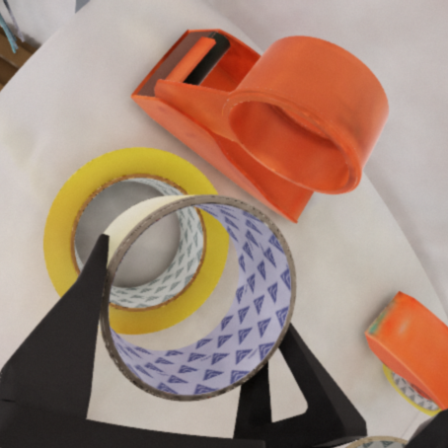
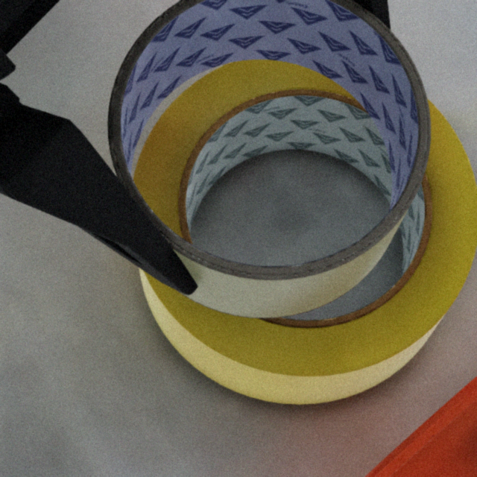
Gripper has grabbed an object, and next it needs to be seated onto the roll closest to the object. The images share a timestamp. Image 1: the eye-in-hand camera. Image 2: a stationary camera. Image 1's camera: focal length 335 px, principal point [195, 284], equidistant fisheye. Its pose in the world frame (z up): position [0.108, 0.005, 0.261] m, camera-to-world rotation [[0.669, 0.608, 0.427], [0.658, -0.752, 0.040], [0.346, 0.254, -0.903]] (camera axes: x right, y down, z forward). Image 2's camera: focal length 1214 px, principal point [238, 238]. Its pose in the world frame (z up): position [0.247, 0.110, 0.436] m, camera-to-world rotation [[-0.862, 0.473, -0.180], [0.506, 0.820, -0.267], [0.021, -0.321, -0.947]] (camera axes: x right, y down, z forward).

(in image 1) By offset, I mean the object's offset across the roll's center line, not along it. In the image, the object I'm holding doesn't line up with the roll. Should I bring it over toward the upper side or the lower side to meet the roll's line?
upper
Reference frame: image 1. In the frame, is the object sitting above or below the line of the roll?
Below
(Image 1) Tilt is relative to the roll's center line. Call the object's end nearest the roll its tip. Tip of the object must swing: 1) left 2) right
2
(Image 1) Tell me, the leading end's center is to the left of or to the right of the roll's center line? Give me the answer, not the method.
Right
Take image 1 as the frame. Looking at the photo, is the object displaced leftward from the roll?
No
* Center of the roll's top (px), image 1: [141, 244]
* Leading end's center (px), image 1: [171, 280]
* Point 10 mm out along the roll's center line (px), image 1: [144, 247]
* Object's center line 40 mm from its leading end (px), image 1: [204, 302]
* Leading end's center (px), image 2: [261, 179]
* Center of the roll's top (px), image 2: [305, 203]
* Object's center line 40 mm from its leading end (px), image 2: [268, 129]
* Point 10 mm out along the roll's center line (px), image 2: [307, 192]
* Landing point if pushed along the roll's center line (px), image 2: [257, 217]
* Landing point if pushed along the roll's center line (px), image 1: [156, 266]
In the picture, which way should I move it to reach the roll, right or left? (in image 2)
right
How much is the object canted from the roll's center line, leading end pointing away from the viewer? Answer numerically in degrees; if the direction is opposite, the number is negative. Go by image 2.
2
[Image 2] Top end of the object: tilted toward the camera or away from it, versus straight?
Toward
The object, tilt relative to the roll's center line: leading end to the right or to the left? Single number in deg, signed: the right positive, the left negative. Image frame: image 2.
-1
